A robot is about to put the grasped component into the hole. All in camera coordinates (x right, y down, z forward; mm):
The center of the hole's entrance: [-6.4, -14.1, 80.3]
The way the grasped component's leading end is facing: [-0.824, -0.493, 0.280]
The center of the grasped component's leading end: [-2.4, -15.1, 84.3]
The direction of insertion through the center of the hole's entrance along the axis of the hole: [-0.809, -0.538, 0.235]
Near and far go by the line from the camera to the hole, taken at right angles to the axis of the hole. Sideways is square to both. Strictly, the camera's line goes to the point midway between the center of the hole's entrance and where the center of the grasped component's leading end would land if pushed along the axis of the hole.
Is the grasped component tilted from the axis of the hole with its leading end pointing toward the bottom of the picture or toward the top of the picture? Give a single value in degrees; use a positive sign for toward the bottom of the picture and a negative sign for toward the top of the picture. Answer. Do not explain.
3
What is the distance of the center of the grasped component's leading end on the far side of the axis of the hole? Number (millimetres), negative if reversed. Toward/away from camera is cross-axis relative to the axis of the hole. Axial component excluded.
4.8
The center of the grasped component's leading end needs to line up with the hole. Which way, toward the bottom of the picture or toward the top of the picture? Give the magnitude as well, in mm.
down, 2.4 mm
